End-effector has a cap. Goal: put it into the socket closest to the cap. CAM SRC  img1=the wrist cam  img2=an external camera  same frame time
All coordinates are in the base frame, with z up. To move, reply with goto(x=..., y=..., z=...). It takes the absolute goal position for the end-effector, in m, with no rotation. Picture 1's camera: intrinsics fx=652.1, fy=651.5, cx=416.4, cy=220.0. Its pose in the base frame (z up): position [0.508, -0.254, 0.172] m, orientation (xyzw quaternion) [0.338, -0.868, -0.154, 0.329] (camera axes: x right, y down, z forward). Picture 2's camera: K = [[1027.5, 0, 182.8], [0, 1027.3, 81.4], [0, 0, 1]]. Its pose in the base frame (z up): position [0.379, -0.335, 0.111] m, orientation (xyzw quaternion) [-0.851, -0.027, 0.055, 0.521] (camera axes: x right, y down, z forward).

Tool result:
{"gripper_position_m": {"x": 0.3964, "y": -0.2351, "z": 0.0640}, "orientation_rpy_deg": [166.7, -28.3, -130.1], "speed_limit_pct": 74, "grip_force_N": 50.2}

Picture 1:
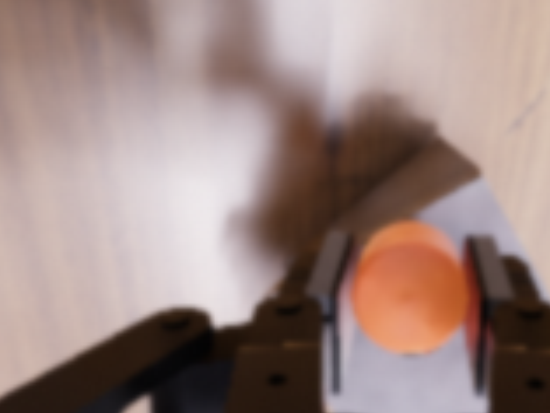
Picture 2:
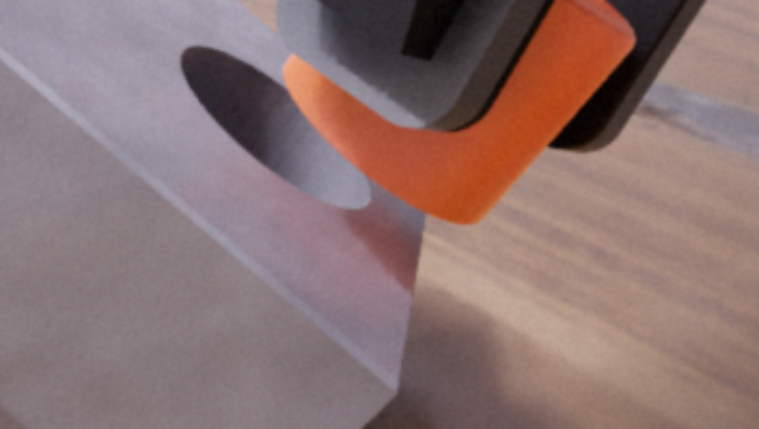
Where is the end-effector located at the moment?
{"x": 0.3964, "y": -0.2351, "z": 0.0640}
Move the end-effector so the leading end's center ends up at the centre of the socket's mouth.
goto(x=0.3845, y=-0.2271, z=0.0613)
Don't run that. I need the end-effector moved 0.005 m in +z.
goto(x=0.3964, y=-0.2351, z=0.0690)
